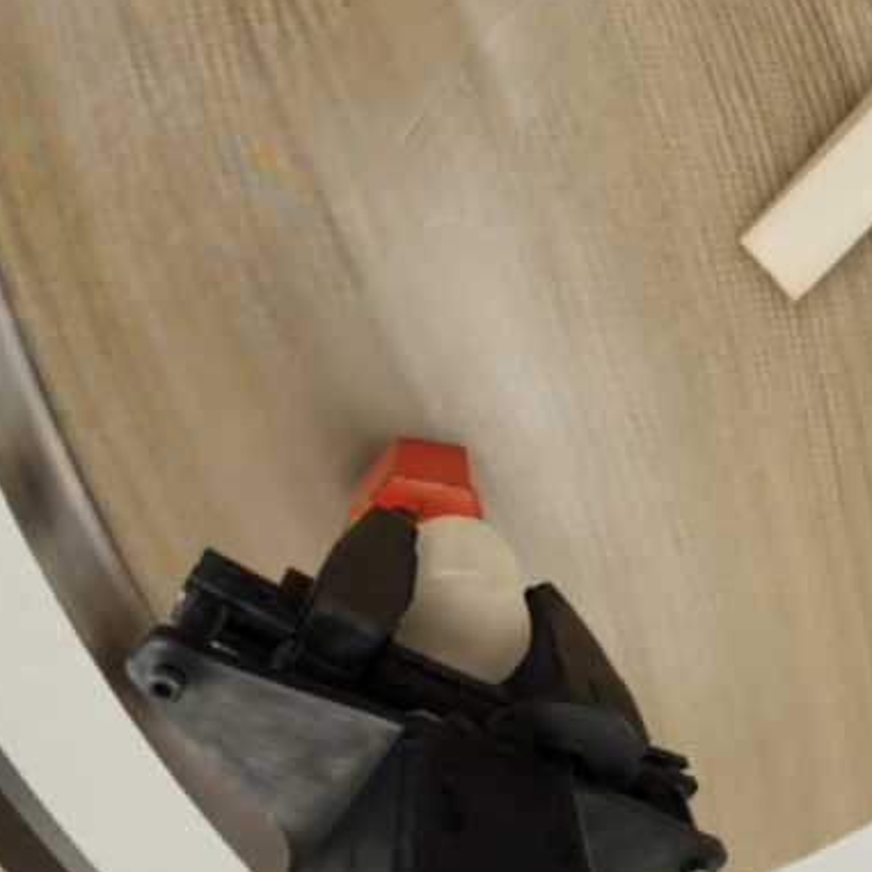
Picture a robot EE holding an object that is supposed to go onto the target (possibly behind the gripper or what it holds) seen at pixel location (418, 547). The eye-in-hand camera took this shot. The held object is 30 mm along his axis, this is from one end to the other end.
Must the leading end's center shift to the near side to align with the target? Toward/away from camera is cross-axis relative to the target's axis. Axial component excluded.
no

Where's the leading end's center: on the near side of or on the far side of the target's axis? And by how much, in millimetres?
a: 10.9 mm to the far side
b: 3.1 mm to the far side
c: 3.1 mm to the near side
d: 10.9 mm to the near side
c

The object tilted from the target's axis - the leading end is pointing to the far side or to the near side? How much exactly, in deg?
0°

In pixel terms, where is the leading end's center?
x=453, y=572

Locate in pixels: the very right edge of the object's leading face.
x=514, y=571

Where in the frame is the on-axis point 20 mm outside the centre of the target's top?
x=417, y=580

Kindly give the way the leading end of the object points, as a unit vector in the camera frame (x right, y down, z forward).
[-0.09, -0.20, 0.98]

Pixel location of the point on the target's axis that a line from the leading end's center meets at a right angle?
x=417, y=583

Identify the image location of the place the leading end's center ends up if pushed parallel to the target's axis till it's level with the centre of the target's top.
x=450, y=536

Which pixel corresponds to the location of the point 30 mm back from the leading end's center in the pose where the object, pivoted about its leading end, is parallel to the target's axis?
x=457, y=636
